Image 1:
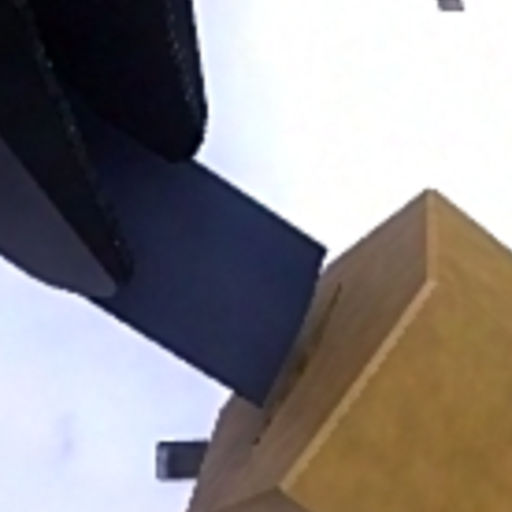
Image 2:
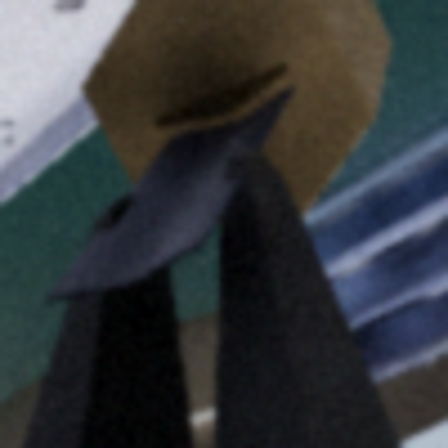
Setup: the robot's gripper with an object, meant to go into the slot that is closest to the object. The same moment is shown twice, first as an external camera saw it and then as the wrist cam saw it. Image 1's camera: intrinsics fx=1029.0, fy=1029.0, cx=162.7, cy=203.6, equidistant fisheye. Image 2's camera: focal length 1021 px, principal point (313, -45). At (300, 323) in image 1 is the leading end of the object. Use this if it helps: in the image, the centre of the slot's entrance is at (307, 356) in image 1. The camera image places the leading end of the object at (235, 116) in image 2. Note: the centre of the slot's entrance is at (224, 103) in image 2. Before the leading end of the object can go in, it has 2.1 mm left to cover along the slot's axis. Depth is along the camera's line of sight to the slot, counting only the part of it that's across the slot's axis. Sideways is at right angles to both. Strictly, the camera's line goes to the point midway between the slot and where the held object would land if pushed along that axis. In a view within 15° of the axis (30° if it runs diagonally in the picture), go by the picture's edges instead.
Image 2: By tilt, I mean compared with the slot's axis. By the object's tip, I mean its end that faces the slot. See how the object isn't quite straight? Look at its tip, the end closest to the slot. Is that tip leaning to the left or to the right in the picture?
Right

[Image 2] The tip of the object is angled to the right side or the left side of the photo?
It is angled to the right side.

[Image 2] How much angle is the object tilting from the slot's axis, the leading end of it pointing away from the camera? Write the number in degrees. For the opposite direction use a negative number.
-5
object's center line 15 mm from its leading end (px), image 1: (136, 216)
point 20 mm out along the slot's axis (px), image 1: (97, 201)
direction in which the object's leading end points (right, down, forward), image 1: [0.83, 0.54, 0.11]
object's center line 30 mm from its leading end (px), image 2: (132, 269)
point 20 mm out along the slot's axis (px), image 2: (175, 180)
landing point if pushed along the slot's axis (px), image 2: (239, 109)
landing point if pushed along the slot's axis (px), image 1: (321, 338)
